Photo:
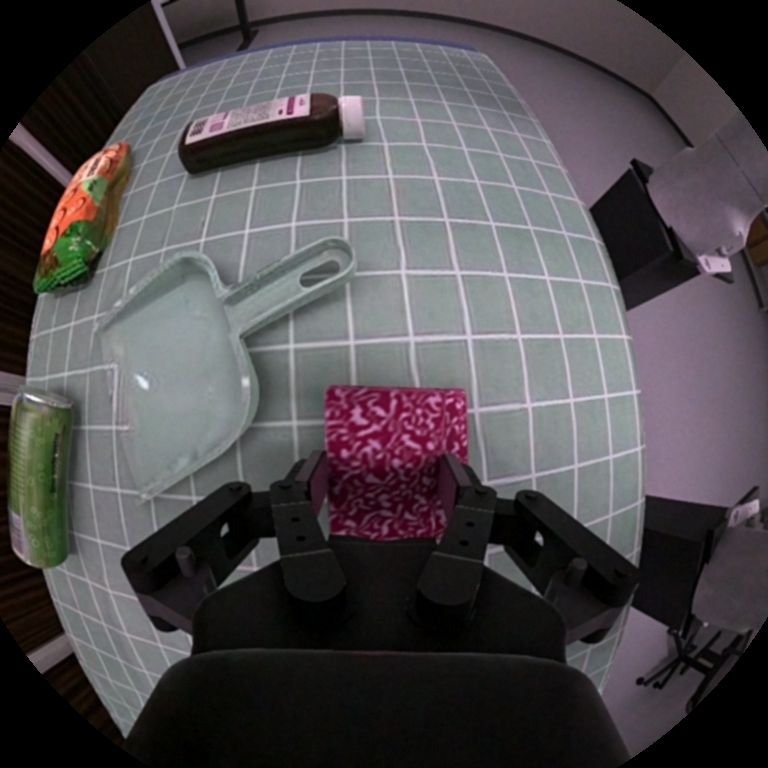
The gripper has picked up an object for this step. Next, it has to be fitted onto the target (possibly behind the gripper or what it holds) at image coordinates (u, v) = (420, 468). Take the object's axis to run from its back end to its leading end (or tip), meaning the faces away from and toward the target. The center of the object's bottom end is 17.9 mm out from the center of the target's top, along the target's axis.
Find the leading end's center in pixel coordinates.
(383, 473)

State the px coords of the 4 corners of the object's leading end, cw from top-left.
(326, 384), (446, 388), (432, 543), (330, 540)

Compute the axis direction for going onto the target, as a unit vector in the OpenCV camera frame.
[-0.07, 0.14, 0.99]

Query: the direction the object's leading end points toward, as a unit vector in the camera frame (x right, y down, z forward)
[0.01, -0.14, 0.99]

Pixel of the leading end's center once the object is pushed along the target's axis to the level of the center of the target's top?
(381, 469)

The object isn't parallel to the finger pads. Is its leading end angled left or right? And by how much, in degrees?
Hard to tell from this view: probably between 23° left and 29° right. A closer look or another angle would help.

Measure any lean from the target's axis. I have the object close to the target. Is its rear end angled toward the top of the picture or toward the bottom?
Bottom

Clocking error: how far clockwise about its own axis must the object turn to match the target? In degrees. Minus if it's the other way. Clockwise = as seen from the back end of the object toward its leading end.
-1

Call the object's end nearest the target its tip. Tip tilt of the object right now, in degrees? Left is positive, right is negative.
-4°

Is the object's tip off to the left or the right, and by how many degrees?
The right, 4°

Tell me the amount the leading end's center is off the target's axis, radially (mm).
22.3 mm
